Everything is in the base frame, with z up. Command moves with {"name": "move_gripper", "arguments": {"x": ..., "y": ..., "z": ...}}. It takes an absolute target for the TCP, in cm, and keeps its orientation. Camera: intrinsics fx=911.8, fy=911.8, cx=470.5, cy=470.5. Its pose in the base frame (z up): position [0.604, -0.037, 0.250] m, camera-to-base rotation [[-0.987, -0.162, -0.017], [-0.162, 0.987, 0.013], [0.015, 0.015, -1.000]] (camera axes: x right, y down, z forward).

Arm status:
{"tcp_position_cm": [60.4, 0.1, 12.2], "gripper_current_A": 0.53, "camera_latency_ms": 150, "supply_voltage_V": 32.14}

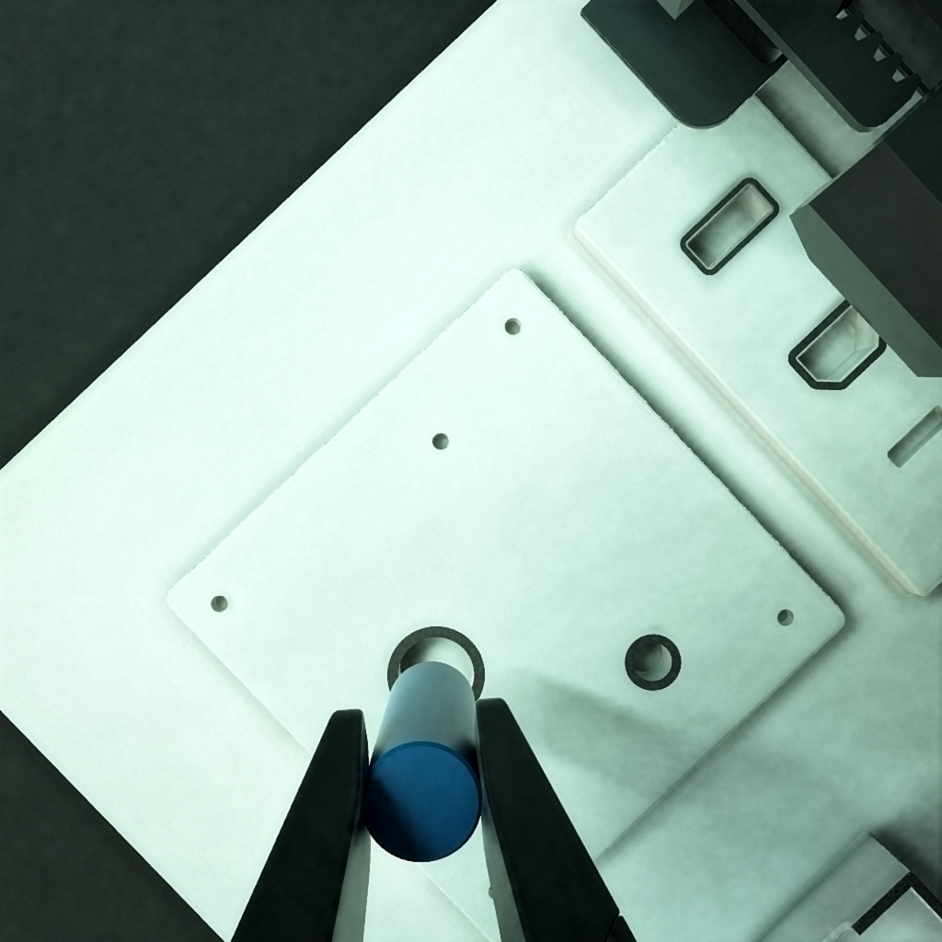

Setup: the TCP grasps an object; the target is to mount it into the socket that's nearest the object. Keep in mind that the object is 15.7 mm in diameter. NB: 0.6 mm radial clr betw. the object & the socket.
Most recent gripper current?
0.53 A
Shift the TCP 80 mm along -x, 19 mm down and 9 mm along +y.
{"name": "move_gripper", "arguments": {"x": 52.4, "y": 1.0, "z": 10.3}}
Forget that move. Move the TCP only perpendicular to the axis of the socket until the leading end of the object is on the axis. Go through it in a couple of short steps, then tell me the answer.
Now at [60.4, 0.1, 12.2]
Move by [-0.1, 0.4, 0.0]
x: 60.4 - 0.1 = 60.3
y: 0.1 + 0.4 = 0.5
z: 12.2 + 0.0 = 12.2
=> {"name": "move_gripper", "arguments": {"x": 60.3, "y": 0.5, "z": 12.2}}
